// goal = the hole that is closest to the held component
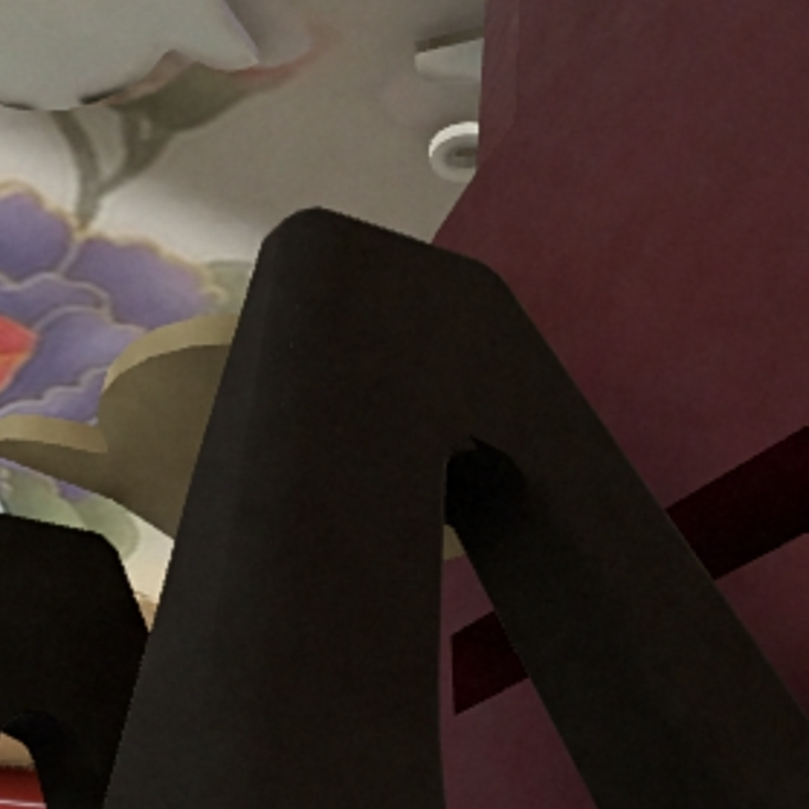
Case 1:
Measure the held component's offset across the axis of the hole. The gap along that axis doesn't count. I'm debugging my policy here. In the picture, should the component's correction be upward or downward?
Upward
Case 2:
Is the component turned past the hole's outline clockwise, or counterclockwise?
clockwise
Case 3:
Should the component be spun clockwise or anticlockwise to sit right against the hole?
anticlockwise
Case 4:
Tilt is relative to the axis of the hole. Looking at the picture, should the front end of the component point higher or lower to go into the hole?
higher
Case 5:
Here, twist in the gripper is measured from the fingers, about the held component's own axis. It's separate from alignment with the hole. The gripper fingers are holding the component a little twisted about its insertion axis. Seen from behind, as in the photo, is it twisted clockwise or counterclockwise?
Clockwise
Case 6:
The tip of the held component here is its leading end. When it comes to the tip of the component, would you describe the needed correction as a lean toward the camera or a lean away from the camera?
Toward
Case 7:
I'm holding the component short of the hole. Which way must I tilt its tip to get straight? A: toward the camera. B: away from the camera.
A
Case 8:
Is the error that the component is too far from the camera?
Yes
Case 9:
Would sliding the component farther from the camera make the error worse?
Yes
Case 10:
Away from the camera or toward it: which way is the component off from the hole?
away
